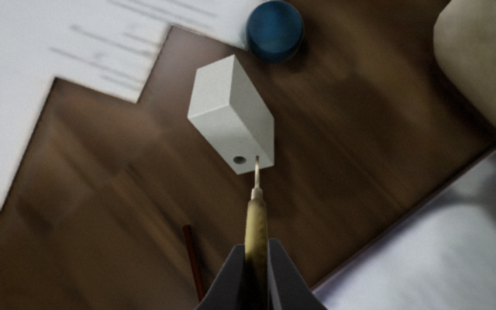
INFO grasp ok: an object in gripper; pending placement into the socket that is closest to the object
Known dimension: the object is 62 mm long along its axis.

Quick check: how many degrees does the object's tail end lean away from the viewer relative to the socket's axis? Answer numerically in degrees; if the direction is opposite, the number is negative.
2

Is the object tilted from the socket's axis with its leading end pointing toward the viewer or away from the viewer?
toward
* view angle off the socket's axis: 53°
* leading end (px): (257, 155)
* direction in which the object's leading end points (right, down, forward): [0.02, -0.81, 0.59]

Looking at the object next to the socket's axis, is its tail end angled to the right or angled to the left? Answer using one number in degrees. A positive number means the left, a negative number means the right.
-1
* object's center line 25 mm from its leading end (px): (257, 210)
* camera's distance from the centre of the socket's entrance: 14.9 cm
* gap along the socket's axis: 0.9 mm
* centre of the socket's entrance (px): (239, 160)

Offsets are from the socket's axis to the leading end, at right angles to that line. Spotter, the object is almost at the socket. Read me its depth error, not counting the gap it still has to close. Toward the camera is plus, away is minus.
+5.3 mm

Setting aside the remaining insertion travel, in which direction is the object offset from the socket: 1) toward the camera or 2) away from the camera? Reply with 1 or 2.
1

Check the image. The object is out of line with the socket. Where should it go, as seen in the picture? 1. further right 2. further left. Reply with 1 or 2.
2

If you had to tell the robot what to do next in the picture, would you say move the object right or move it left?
I'd say move it left.
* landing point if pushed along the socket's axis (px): (257, 153)
